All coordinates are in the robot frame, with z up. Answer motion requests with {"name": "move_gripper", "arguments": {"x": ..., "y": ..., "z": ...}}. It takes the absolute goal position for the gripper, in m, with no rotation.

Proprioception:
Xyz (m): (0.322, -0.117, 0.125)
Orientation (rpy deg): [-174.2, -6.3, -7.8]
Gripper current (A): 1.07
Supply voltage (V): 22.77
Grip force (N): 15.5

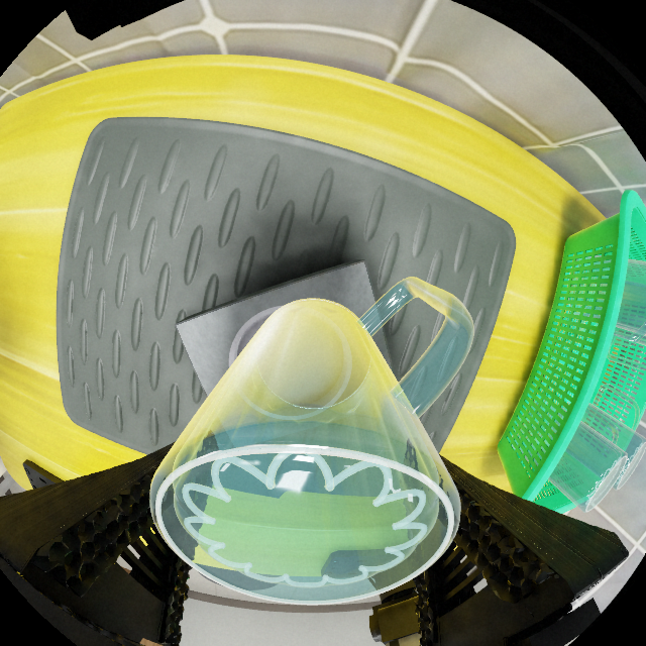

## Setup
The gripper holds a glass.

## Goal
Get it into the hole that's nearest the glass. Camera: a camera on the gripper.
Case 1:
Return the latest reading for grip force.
15.5 N
